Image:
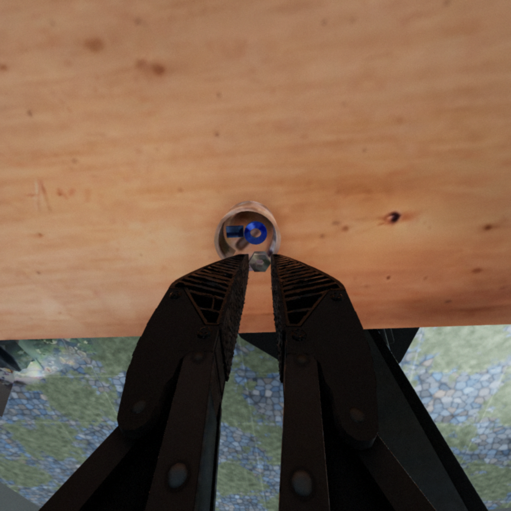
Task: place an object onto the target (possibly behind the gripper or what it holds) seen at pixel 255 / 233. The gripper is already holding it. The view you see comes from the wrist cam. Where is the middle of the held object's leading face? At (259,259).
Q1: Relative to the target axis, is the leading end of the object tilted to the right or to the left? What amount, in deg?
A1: Can't tell exactly from this view: somewhere between 22 degrees left and 11 degrees right. A closer look or another angle would help.

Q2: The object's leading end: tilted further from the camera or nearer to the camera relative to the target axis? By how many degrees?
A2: Hard to tell from this view: probably between 17 degrees nearer and 17 degrees further. I'd look again from closer, or from another side.

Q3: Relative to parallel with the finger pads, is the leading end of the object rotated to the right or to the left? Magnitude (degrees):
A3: Can't tell exactly from this view: probably between 9 degrees left and 20 degrees right. A closer look or another angle would help.

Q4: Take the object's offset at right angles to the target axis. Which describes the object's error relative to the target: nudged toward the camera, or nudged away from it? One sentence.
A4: It's nudged away from the camera.

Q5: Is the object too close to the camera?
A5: No.
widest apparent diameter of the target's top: 23 px
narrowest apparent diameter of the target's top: 22 px
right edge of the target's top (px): (266,235)
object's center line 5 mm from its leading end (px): (259,263)
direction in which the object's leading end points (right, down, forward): [0.05, -0.44, 0.90]
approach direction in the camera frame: [0.06, -0.40, 0.91]
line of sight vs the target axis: 19 degrees
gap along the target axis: 24.9 mm
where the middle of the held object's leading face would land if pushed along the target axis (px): (261,244)
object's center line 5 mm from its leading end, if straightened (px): (259,263)
